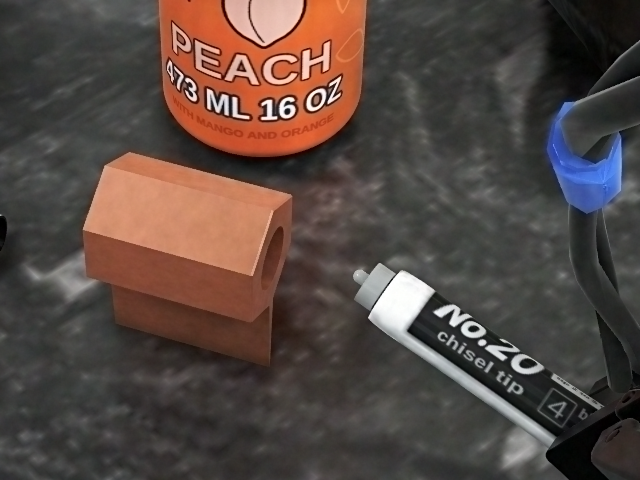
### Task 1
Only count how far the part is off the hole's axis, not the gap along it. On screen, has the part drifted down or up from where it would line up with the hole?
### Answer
Up

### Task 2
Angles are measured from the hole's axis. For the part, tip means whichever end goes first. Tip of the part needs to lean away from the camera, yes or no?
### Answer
Yes

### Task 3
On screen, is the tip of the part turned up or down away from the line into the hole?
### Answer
up
